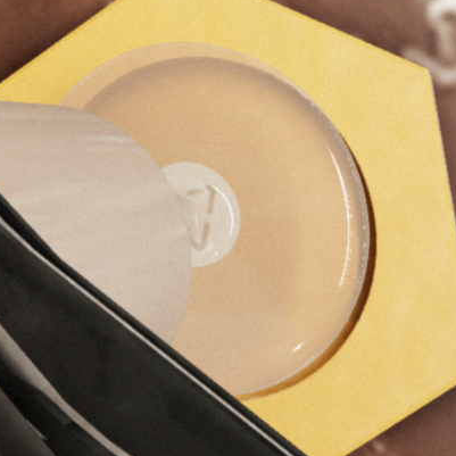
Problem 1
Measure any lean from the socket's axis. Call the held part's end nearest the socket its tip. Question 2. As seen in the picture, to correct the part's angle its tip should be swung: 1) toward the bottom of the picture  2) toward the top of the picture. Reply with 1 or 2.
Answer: 1
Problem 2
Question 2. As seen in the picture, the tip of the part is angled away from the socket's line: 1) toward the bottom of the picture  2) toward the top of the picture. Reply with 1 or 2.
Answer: 2
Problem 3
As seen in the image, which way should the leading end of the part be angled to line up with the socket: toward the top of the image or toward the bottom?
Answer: bottom
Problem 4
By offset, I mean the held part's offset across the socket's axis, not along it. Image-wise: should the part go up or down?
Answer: Down
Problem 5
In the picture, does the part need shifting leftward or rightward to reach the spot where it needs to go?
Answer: It needs shifting leftward.
